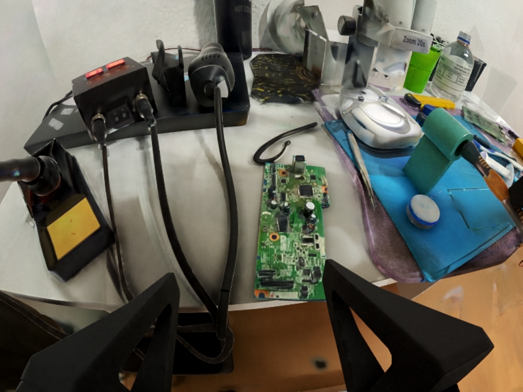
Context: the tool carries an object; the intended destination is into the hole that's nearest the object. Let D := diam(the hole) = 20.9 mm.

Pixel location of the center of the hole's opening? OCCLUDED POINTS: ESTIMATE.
(461, 148)

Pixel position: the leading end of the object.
(465, 147)

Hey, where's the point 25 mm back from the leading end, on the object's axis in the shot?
(482, 166)

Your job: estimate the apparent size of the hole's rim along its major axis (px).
21 px

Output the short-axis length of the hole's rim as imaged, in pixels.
8 px

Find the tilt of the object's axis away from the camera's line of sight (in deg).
69°

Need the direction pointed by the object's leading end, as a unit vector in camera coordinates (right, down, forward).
[-0.25, -0.76, 0.60]

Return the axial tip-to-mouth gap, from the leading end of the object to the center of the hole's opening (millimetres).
2.7 mm

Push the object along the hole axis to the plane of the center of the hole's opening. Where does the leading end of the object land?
(463, 145)

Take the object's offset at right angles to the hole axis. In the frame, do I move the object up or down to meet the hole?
down

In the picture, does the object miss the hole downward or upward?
It misses upward in the picture.

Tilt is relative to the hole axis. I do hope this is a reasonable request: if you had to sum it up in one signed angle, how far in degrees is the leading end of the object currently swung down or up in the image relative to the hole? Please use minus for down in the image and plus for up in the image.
+2°

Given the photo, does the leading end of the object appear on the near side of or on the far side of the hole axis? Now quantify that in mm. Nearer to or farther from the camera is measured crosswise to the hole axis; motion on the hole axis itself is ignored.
Can't tell exactly from this view: somewhere between 5.0 mm to the near side and 6.0 mm to the far side. A closer look or another angle would help.
